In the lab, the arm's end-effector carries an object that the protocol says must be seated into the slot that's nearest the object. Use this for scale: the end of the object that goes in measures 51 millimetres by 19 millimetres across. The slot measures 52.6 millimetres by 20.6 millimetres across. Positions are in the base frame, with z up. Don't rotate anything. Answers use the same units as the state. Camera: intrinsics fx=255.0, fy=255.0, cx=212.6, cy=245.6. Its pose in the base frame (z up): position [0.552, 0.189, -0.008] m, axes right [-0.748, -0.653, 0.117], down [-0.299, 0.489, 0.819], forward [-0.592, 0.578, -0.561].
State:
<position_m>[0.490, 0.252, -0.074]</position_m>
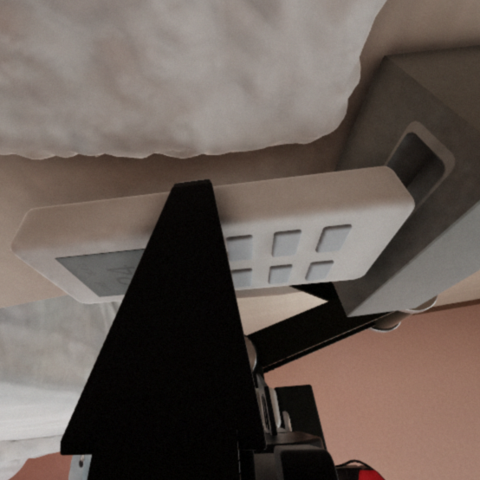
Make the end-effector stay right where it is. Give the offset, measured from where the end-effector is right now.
[0.000, 0.000, 0.000]
